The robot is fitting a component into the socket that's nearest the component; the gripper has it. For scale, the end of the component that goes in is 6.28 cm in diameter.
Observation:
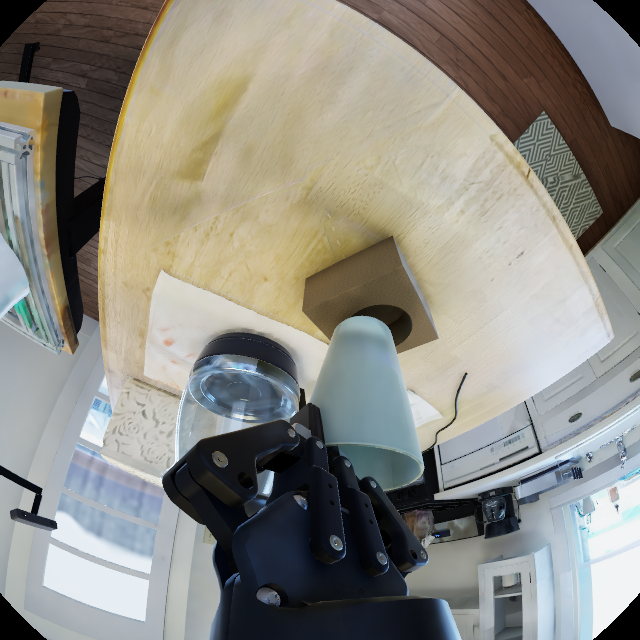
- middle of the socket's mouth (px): (379, 329)
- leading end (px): (362, 338)
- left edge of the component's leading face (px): (333, 340)
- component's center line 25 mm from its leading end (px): (361, 358)
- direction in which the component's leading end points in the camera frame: [0.13, -0.63, 0.77]
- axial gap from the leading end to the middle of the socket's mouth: 18.4 mm
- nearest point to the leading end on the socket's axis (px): (381, 344)
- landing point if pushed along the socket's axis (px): (361, 324)
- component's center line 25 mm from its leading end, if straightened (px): (364, 360)

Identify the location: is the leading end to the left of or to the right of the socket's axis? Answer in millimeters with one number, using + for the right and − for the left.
-16.6

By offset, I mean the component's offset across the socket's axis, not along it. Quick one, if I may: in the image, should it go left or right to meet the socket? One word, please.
right

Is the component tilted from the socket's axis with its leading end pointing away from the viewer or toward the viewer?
away

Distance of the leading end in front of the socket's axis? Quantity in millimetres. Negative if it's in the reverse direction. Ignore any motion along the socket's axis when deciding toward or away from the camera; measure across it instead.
11.1

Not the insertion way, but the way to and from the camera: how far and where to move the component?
11.1 mm farther from the camera
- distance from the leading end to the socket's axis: 20.0 mm
